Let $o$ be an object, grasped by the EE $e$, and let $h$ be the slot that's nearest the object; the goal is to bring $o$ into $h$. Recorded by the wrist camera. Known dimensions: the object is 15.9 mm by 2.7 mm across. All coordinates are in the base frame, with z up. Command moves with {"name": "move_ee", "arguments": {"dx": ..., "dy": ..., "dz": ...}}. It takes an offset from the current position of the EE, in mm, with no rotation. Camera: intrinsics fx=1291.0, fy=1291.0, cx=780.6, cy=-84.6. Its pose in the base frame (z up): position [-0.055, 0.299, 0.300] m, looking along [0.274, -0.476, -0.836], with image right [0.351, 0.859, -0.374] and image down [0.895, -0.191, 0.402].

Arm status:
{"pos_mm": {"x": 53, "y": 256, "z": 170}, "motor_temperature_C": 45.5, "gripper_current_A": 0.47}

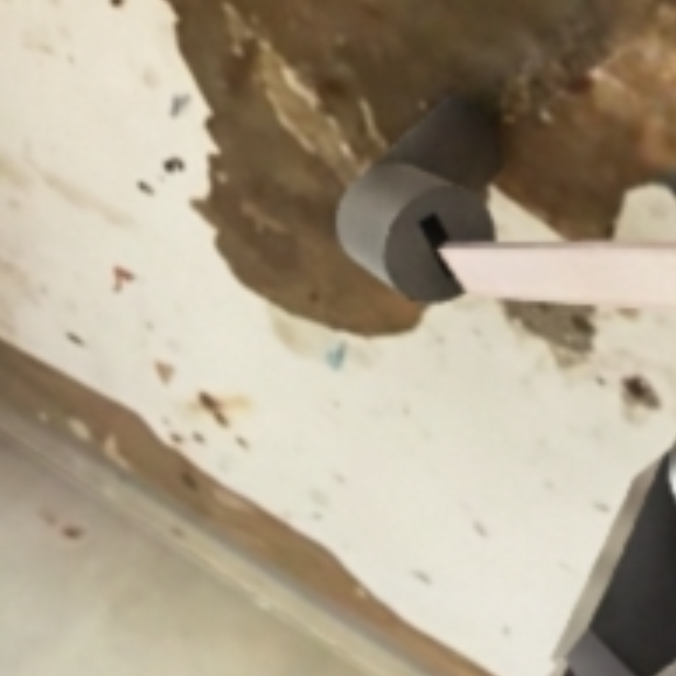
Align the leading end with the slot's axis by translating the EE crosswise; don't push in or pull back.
{"name": "move_ee", "arguments": {"dx": -4, "dy": 0, "dz": -1}}
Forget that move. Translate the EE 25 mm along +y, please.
{"name": "move_ee", "arguments": {"dx": 0, "dy": 25, "dz": 0}}
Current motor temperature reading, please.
45.5 C
